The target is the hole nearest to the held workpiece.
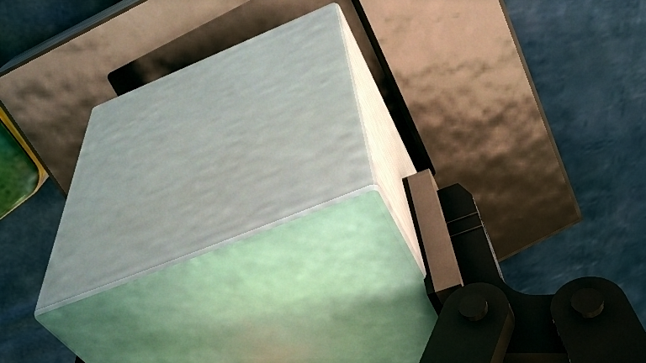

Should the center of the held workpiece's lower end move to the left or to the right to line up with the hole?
Right
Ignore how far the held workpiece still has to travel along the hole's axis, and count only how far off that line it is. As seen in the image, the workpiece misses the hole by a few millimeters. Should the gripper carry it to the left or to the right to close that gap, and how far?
To the right, 4.8 mm
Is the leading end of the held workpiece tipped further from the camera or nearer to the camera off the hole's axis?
Nearer
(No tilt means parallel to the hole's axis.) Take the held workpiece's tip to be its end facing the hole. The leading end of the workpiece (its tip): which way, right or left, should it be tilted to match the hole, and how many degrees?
Left, 8°
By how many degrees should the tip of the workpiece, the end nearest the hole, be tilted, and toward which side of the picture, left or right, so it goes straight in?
8° to the left
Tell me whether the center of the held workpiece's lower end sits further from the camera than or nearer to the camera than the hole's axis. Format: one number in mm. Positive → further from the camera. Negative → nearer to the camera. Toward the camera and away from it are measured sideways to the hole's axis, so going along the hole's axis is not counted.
0.5
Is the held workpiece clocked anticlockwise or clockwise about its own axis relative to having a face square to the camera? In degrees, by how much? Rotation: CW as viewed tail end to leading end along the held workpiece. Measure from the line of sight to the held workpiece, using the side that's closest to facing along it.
Anticlockwise, 25°
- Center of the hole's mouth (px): [280, 129]
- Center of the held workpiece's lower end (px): [270, 155]
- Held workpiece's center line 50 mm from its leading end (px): [273, 289]
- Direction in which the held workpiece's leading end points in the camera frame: [-0.07, -0.64, 0.77]
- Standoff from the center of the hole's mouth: 20.0 mm
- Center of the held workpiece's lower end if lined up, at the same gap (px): [287, 150]
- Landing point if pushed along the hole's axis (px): [265, 135]
